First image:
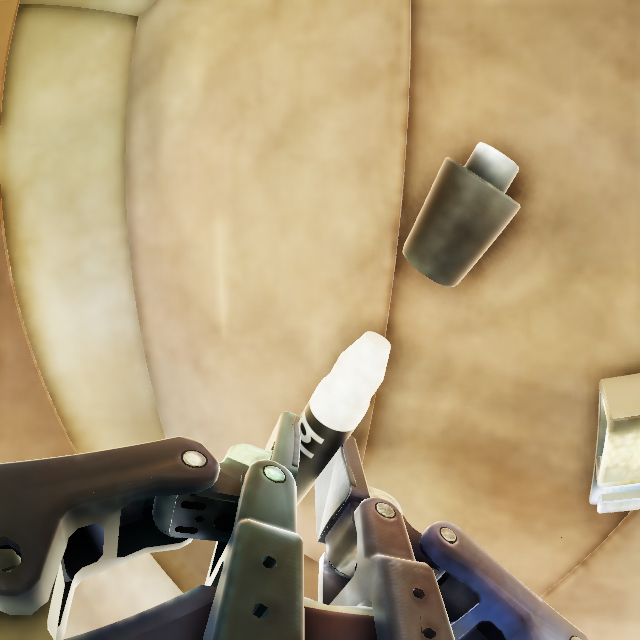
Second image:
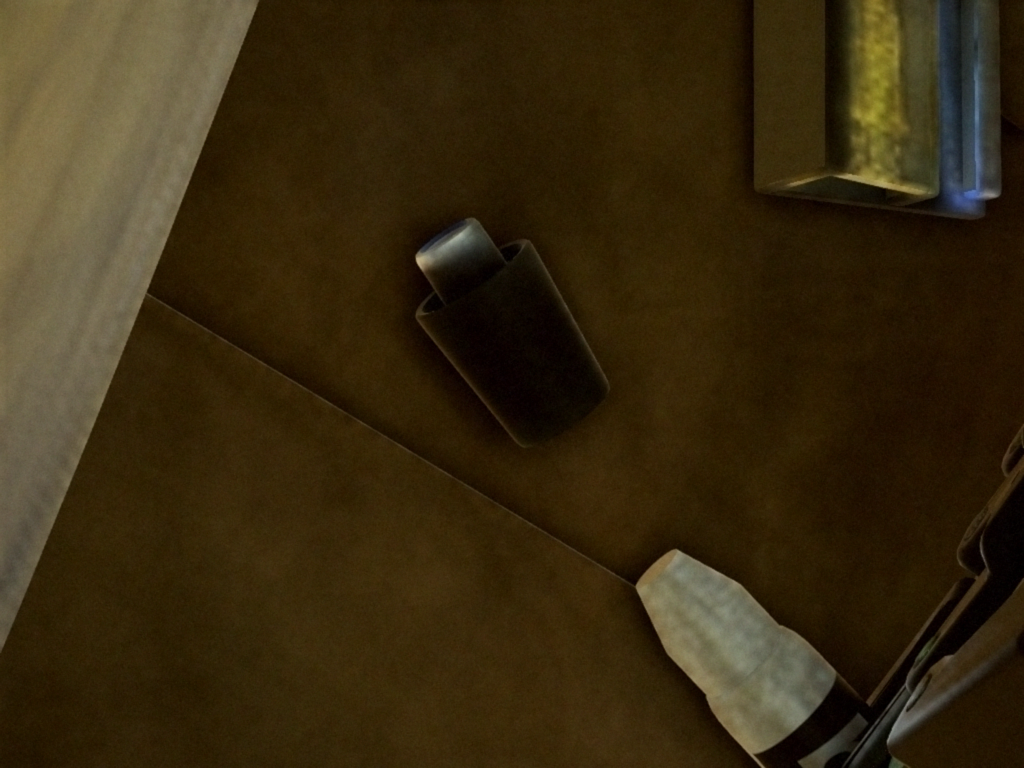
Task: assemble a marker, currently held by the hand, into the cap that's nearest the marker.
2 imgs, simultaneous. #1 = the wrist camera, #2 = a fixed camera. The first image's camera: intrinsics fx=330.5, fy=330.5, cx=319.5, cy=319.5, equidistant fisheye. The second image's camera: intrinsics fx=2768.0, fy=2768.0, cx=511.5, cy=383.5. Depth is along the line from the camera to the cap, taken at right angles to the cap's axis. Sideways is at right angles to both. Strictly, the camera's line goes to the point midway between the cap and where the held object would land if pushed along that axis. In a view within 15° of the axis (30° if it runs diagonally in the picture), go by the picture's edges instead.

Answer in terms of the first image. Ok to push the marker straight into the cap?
No. Swing the marker's back end 4° left and 10° farther from the camera, pivoting on its leading end. Shift the marker 0.19 cm closer to the camera. Then push it straight in.
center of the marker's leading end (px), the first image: (378,340)
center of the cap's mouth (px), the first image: (430,265)
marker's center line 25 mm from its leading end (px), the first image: (339,403)
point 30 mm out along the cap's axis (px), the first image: (370,352)
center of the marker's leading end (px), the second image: (656,568)
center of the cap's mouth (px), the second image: (563,414)
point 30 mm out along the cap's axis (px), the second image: (678,584)
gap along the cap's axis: 2.66 cm
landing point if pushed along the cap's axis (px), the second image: (554,418)
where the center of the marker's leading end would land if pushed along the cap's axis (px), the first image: (430,262)
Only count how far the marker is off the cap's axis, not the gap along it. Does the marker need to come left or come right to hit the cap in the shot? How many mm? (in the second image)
Right, 1.4 mm
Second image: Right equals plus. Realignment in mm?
1.4 mm
